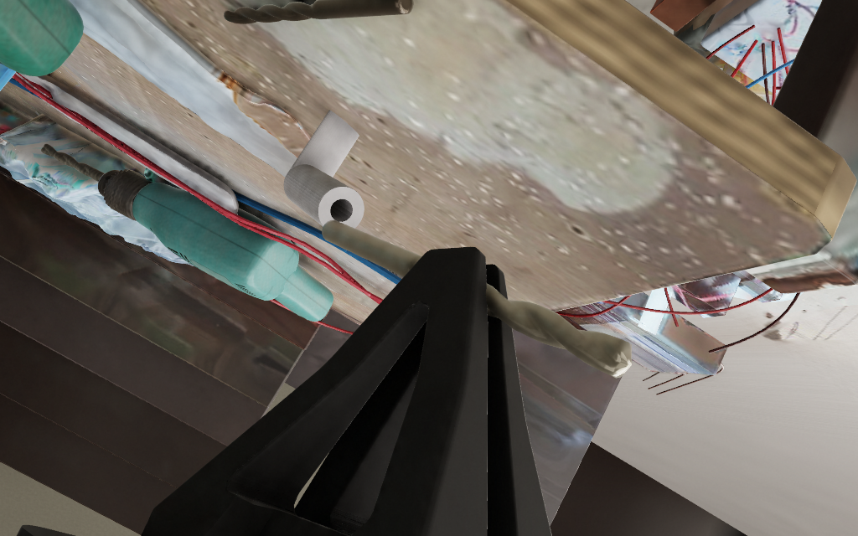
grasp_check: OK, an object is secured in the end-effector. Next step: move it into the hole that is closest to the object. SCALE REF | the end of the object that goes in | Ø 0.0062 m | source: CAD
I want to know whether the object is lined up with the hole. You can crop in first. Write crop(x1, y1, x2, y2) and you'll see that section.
crop(220, 140, 390, 310)
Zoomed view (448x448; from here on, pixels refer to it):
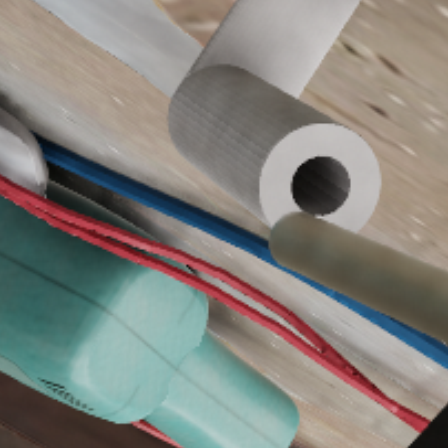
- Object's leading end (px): [295, 239]
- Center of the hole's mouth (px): [320, 186]
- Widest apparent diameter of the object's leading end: 59 px
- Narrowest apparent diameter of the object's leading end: 51 px
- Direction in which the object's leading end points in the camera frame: [-0.59, -0.26, 0.77]
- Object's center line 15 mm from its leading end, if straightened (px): [342, 277]
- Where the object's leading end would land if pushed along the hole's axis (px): [237, 193]
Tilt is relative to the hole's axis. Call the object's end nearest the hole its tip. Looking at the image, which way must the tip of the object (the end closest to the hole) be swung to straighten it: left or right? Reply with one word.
right
